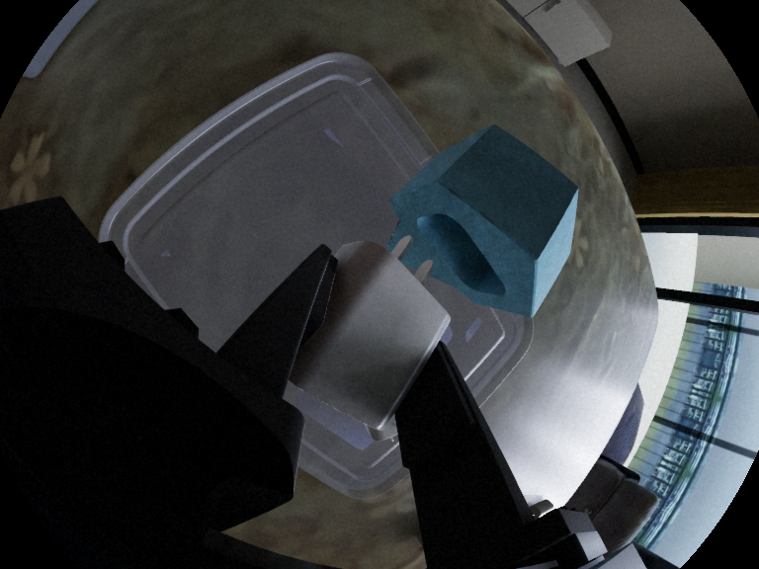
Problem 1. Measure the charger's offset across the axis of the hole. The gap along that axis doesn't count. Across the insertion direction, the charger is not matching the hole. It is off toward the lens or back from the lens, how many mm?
Toward the lens, 10.4 mm.

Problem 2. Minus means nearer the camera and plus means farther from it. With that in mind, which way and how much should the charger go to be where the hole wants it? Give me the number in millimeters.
+10.4 mm

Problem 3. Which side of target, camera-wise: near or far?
Near.

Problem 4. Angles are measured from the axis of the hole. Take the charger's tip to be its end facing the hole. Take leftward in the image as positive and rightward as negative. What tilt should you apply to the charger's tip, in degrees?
-8°

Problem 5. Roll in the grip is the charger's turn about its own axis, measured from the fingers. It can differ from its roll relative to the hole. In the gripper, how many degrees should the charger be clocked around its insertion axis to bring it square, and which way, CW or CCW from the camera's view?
10° CCW

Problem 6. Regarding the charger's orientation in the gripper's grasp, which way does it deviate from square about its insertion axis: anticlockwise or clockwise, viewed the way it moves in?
Clockwise

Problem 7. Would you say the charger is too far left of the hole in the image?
Yes

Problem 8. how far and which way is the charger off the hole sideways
13.6 mm left

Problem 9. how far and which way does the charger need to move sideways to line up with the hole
13.6 mm right

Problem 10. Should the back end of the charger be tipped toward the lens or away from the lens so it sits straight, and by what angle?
Away from the lens, 7°

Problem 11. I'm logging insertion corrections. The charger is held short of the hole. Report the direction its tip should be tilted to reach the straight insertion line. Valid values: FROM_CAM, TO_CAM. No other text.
TO_CAM

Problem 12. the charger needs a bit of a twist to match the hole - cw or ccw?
ccw

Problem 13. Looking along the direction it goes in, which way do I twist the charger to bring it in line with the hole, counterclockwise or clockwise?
Twist it 7° counterclockwise.
